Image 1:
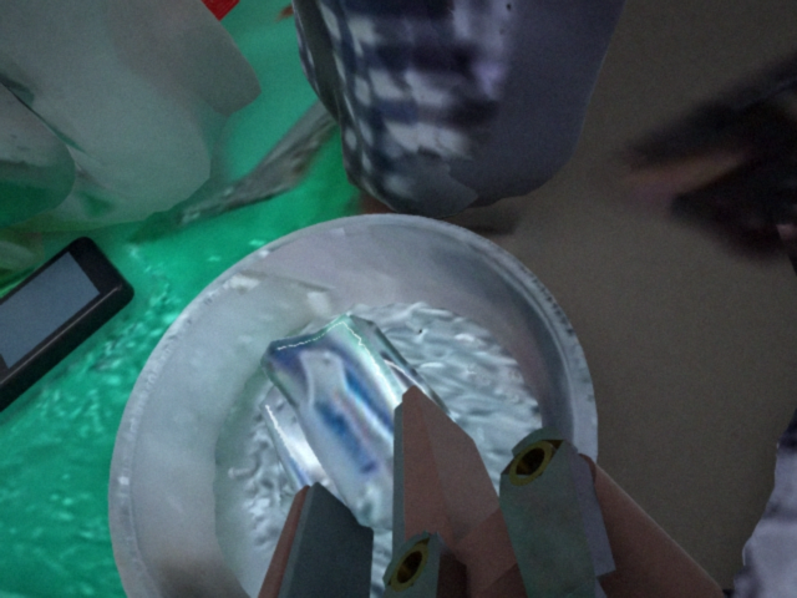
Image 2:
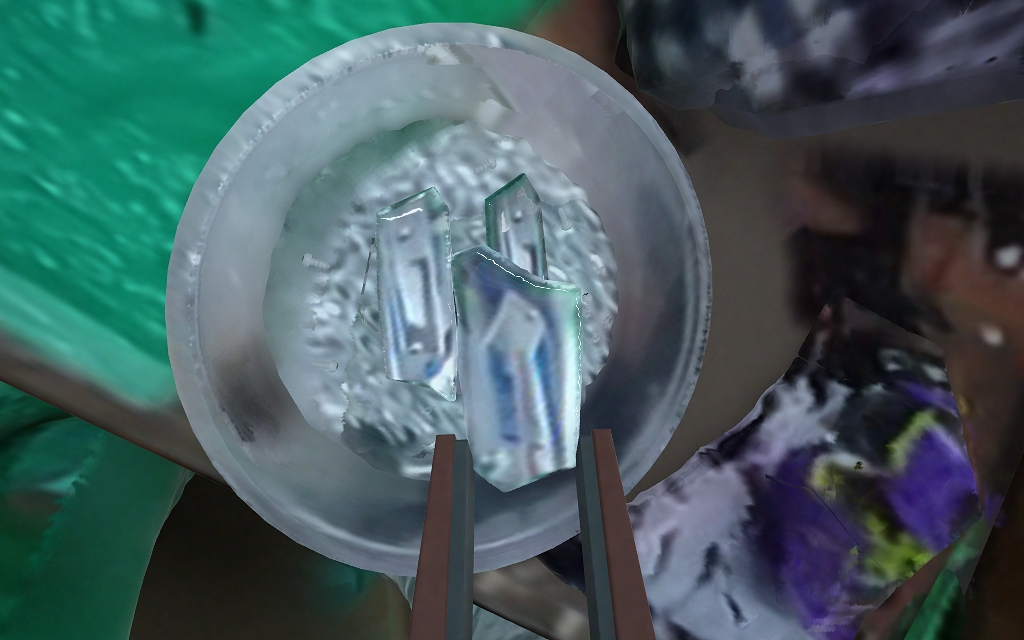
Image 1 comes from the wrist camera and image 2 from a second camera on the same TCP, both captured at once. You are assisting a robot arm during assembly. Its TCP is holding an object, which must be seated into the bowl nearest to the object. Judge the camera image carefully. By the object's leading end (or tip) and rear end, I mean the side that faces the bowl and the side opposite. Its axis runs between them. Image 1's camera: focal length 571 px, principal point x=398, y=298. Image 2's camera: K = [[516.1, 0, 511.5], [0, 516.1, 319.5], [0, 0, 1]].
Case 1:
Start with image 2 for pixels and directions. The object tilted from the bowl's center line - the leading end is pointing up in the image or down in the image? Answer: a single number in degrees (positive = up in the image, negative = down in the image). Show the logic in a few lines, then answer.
Leading end at x=519, y=390
10 mm back along its center line: x=520, y=404
If it were straight, that would be at x=533, y=403
The difference has a component of 0.9 px down in the image
At about 4.13 px/mm, that's 0.9 / 4.13 = 0.2 mm
Its rear end leans asin(0.2 / 10) = 1° that way, so its leading end points up in the image
Answer: 1
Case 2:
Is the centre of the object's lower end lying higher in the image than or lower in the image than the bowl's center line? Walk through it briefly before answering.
Leading end at x=519, y=390, bowl at x=482, y=322
Gap along the axis ≈ 13.1 mm
Pushed straight in, it lands at x=504, y=376
Its miss has a component of 55.0 px down in the image
Scale that way ≈ 3.62 px/mm
Offset = 55.0 / 3.62 = 15.2 mm
Answer: Lower
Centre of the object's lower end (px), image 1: x=361, y=426
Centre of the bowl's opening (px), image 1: x=334, y=410
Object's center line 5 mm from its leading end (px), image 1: x=350, y=423
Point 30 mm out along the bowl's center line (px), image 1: x=294, y=366
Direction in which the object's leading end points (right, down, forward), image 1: [0.47, 0.33, 0.82]
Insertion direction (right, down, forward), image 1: [0.24, 0.52, 0.82]
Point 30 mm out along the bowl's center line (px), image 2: x=519, y=347
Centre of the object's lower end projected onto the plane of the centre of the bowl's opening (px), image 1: x=375, y=442
